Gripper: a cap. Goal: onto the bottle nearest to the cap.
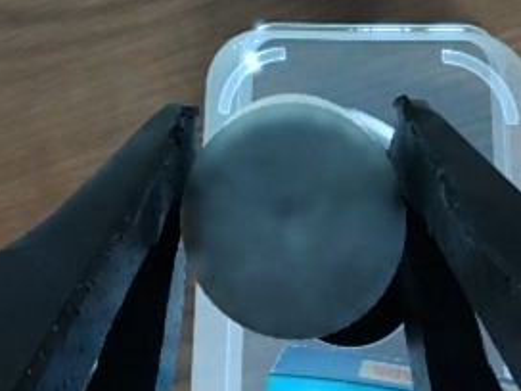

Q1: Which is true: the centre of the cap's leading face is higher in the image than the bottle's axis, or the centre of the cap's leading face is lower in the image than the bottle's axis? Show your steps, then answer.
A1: Leading end at (292, 193), bottle at (343, 265)
Gap along the axis ≈ 7.0 mm
Pushed straight on, it lands at (298, 186)
Its miss has a component of 77.5 px up in the image
Scale that way ≈ 6.51 px/mm
Offset = 77.5 / 6.51 = 11.9 mm
Final answer: Higher

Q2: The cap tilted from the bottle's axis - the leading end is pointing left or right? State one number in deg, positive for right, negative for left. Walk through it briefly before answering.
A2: Leading end at (292, 193)
10 mm back along its center line: (292, 209)
If it were straight, that would be at (282, 207)
The difference has a component of 10.1 px right
At about 7.13 px/mm, that's 10.1 / 7.13 = 1.4 mm
Its back end leans asin(1.4 / 10) = 8° that way, so its leading end points left
Final answer: -8

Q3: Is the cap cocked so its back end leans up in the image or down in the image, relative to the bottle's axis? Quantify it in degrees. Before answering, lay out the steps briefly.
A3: Leading end at (292, 193)
10 mm back along its center line: (292, 209)
If it were straight, that would be at (282, 207)
The difference has a component of 2.6 px down in the image
At about 7.64 px/mm, that's 2.6 / 7.64 = 0.3 mm
Its back end leans asin(0.3 / 10) = 2° that way, so its leading end points up in the image
Final answer: Down, 2°
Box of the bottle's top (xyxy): [266, 183, 423, 350]
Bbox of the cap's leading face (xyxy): [195, 93, 391, 299]
